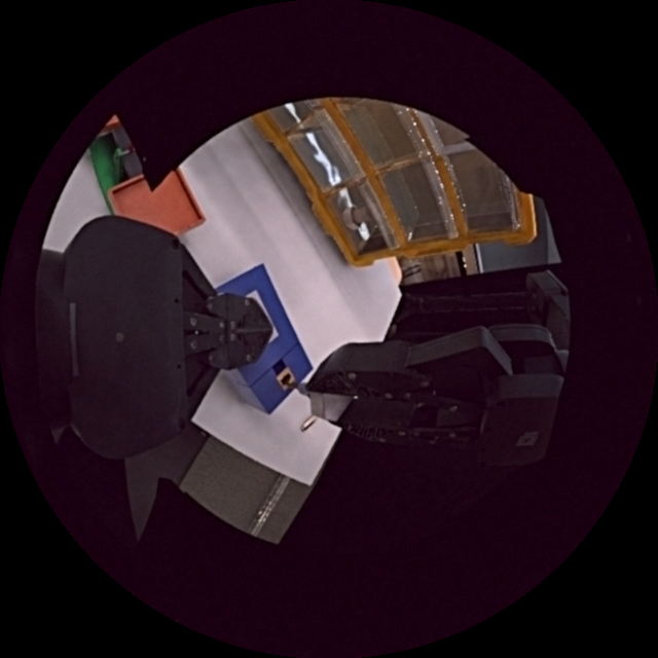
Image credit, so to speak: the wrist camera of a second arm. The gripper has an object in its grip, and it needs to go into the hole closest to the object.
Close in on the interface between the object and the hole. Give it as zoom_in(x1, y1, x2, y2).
zoom_in(240, 340, 350, 450)
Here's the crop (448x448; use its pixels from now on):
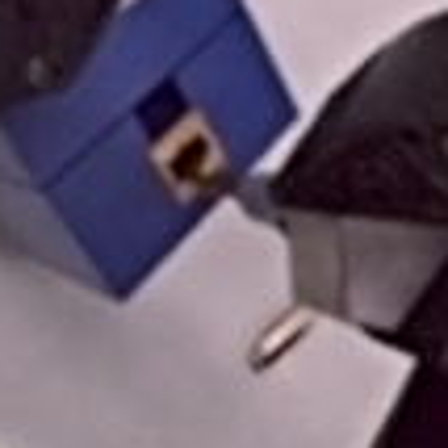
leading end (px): (186, 169)
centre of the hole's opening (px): (190, 157)
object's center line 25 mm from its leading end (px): (250, 192)
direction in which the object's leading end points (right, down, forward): [-0.72, -0.04, 0.69]
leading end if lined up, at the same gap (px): (196, 158)
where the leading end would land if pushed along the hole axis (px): (180, 167)
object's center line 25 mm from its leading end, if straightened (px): (254, 185)

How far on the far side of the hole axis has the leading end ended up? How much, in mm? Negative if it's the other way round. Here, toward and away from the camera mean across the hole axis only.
-2.4

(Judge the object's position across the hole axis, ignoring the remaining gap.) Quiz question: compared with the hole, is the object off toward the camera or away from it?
Toward it

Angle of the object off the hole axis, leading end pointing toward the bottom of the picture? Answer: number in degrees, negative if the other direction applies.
-4

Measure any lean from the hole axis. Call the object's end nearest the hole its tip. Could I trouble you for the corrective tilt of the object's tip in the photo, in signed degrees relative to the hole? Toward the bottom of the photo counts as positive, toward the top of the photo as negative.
+4°
